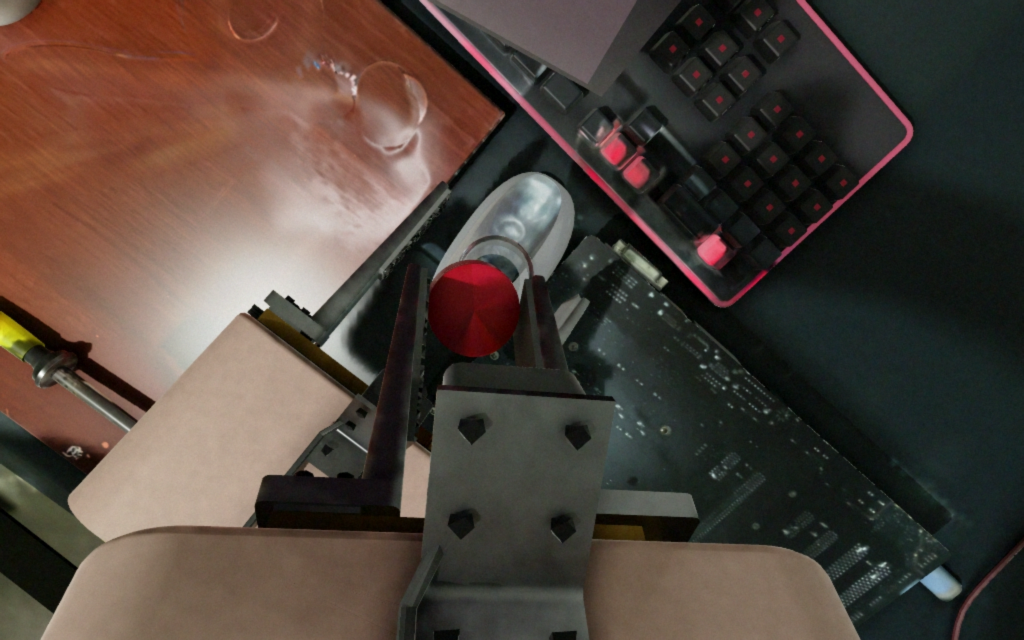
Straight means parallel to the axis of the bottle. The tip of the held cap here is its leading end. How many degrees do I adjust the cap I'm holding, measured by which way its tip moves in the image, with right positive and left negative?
8°

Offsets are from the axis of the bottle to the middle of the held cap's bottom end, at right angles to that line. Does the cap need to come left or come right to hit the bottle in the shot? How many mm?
Right, 7.1 mm

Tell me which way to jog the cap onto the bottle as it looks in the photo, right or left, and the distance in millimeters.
Right, 7.1 millimeters

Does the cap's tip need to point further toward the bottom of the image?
No

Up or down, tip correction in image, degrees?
Up 4°

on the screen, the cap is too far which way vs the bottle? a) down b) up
a

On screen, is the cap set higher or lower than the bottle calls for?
lower

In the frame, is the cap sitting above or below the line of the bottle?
Below
